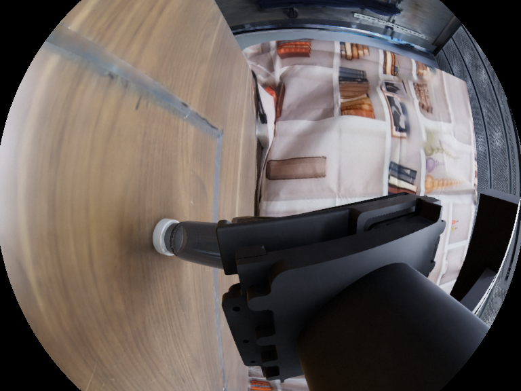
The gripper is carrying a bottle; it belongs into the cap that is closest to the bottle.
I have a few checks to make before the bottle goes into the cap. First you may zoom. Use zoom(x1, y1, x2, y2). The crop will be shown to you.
zoom(150, 200, 250, 300)
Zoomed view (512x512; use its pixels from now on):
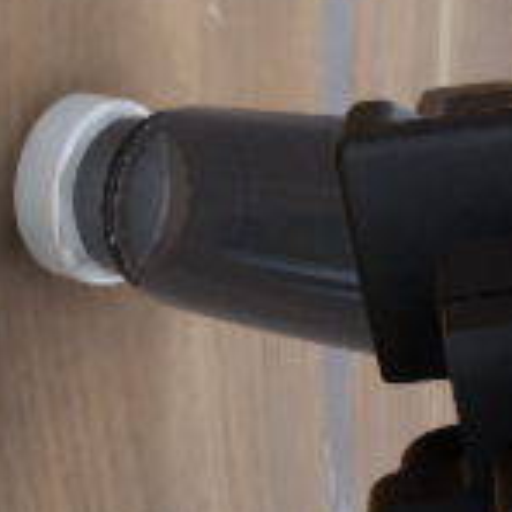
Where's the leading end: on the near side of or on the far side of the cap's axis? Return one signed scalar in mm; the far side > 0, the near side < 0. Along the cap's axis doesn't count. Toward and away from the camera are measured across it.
0
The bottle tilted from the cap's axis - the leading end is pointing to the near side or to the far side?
far side
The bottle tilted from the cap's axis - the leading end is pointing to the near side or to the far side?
far side
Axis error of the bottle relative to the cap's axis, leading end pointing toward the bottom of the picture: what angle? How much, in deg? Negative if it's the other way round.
2
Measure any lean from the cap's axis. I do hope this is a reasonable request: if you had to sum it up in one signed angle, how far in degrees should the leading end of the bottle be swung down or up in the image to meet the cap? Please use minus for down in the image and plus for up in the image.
+2°
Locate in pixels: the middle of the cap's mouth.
(117, 194)
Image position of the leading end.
(134, 196)
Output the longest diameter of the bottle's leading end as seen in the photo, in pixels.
162 px
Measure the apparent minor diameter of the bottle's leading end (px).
115 px
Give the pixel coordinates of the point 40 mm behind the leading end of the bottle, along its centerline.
(301, 225)
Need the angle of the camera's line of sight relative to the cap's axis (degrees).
52 degrees
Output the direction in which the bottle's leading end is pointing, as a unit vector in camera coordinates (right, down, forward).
[-0.93, 0.02, 0.36]
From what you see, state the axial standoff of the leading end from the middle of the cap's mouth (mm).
4 mm
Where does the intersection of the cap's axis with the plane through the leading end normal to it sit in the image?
(133, 197)
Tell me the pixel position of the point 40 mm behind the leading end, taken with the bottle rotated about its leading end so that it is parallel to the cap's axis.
(320, 236)
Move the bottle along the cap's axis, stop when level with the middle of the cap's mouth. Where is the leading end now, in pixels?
(118, 192)
